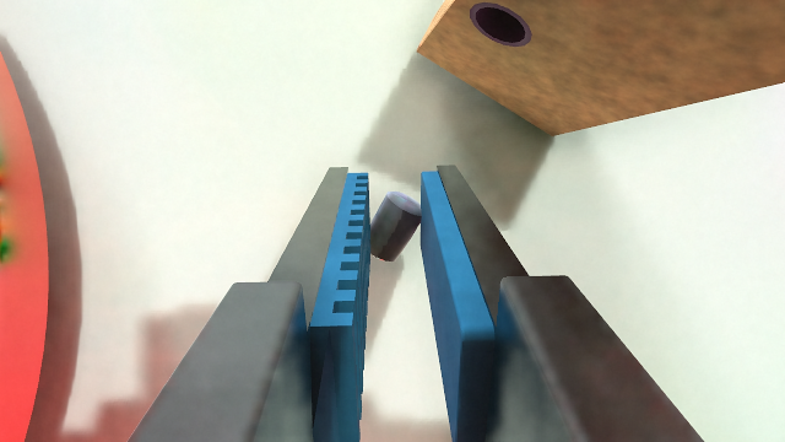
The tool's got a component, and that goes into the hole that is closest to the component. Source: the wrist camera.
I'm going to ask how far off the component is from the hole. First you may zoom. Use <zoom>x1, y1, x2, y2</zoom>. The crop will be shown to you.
<zoom>180, 0, 560, 380</zoom>
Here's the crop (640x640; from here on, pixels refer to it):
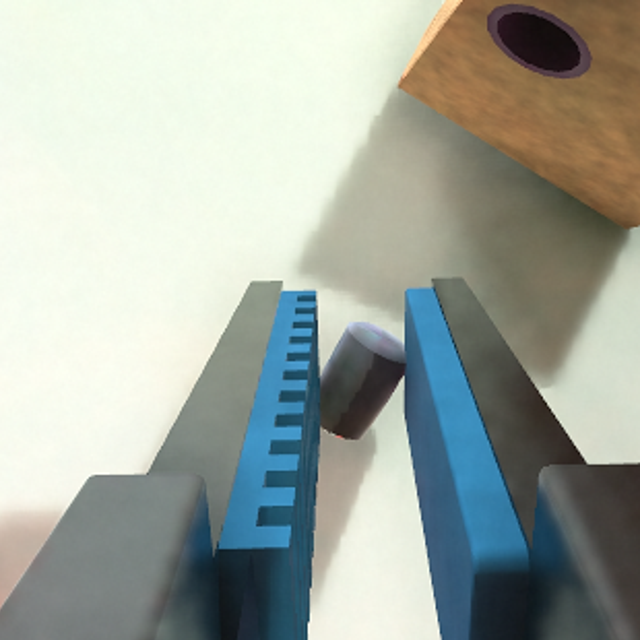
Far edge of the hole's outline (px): (527, 63)
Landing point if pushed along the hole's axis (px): (525, 68)
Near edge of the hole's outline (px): (550, 20)
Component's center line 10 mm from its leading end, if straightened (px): (341, 415)
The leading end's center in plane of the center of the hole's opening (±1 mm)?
No
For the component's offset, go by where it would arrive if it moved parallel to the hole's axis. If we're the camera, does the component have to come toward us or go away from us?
toward us
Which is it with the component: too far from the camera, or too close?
Too far from the camera, 6.2 mm.
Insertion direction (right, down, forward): [0.47, -0.88, 0.03]
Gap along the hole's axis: 35.4 mm
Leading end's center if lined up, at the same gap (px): (384, 333)
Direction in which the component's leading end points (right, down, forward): [0.46, -0.82, -0.35]
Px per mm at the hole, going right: 9.3
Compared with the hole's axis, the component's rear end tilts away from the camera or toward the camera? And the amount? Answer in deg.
22° away
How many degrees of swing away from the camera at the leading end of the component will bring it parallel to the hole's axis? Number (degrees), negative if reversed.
22
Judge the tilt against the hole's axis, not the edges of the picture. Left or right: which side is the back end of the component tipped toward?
Left
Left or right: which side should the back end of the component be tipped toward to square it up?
Right
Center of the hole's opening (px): (538, 43)
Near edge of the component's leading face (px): (376, 347)
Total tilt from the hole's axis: 22°
